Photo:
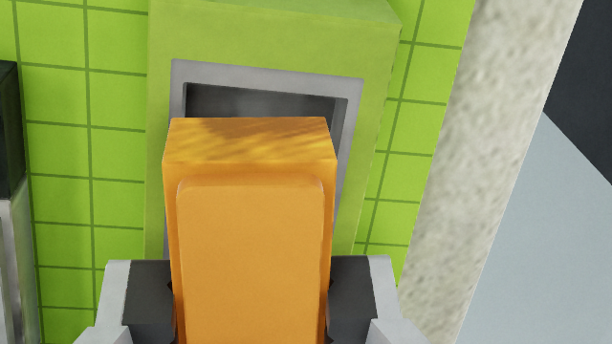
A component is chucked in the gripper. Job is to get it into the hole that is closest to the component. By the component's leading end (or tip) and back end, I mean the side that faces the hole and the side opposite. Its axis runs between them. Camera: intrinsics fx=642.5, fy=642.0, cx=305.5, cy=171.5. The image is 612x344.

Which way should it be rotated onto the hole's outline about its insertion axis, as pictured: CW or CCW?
CW
